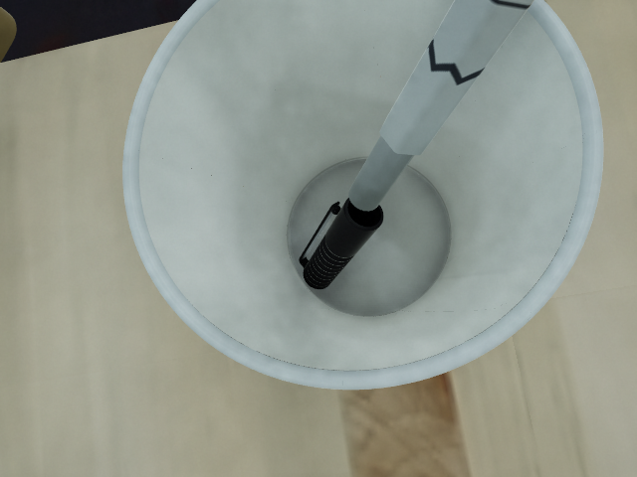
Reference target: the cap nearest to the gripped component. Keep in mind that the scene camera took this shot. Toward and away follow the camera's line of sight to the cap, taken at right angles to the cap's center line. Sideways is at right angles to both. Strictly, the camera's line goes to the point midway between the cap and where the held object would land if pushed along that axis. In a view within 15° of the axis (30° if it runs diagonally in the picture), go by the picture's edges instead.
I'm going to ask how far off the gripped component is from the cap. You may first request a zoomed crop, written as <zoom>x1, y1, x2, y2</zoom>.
<zoom>290, 90, 460, 260</zoom>
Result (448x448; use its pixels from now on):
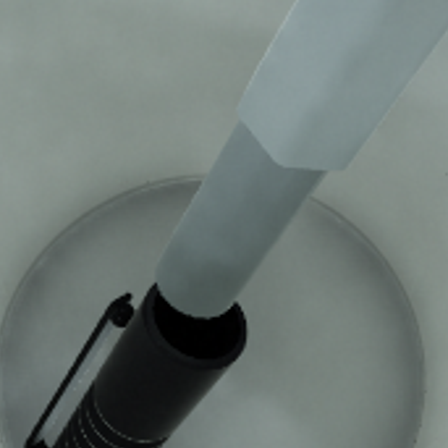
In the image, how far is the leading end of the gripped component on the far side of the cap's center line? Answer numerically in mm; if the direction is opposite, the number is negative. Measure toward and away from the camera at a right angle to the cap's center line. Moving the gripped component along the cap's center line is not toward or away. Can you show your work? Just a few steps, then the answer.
Leading end at (196, 279), cap at (197, 318)
Gap along the axis ≈ 9.6 mm
Pushed straight in, it lands at (163, 327)
Its miss has a component of 26.8 px towards the camera
Scale that way ≈ 7.17 px/mm
Offset = 26.8 / 7.17 = 3.7 mm
Final answer: -3.7
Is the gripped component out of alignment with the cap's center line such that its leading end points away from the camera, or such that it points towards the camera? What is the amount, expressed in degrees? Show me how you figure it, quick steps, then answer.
If it were straight, the gripped component would be seen about 41° from end-on
It's seen about 37° from end-on
Its tail end leans 41 - 37 = 4° towards the camera, so its leading end points away from the camera
Final answer: Away, 4°
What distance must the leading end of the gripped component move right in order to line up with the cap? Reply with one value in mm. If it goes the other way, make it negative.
2.4
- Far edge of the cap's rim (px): (217, 289)
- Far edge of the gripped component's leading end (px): (217, 251)
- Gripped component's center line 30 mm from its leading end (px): (317, 93)
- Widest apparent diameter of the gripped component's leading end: 88 px
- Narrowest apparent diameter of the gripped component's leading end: 71 px
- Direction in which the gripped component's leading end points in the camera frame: [-0.25, 0.43, 0.87]
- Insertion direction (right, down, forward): [-0.30, 0.47, 0.83]
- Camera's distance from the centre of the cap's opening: 14.1 cm
